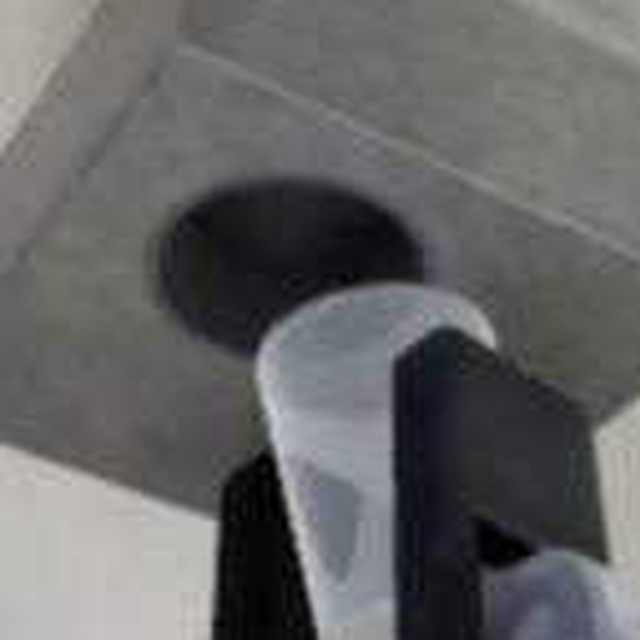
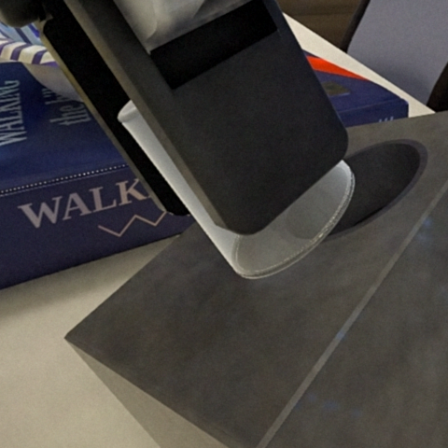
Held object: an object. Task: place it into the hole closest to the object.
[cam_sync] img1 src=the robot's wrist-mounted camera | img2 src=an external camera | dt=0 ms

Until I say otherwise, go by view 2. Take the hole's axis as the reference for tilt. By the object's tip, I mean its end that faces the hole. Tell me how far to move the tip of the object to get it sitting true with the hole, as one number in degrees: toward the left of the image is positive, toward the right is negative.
8°
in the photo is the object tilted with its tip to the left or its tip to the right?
right
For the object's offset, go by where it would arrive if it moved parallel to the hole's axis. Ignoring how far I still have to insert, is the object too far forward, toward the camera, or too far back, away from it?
It's too far forward.
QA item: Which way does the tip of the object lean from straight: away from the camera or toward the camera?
The tip leans 5° away from the camera.
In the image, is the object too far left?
Yes
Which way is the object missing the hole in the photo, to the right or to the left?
It's missing it to the left.
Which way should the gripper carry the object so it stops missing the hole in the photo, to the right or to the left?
It should carry it to the right.
